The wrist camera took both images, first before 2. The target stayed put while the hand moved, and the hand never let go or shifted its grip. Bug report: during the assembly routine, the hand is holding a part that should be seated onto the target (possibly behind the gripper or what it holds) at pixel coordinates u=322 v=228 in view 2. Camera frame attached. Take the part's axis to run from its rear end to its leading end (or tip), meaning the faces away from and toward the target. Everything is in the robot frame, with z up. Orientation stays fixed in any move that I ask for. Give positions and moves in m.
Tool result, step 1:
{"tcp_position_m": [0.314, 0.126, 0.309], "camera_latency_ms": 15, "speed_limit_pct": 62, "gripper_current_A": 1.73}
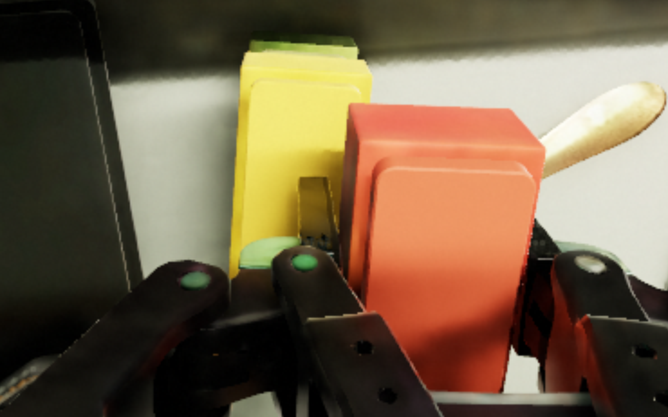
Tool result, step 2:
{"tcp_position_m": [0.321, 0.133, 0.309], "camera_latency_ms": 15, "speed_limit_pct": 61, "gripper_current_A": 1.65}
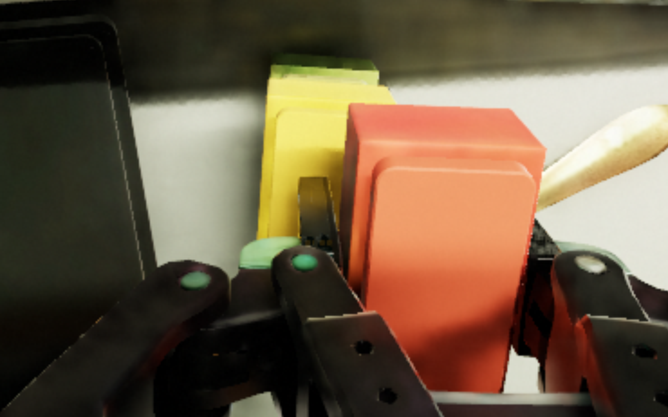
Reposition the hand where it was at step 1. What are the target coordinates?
[0.314, 0.126, 0.309]
